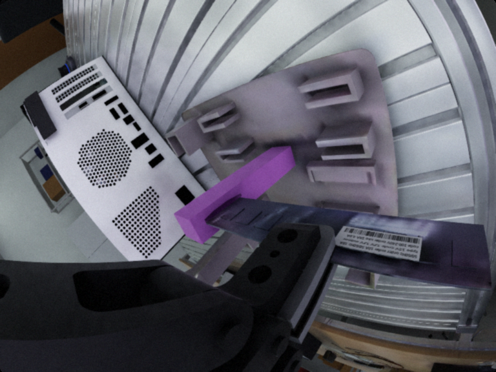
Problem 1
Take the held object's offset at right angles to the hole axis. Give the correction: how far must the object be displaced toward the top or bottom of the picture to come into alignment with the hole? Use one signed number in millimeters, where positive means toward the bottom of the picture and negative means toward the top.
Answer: -1.7 mm

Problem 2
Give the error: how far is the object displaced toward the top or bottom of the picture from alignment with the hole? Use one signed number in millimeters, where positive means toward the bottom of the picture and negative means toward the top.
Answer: +1.7 mm

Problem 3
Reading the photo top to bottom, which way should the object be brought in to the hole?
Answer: Toward the top
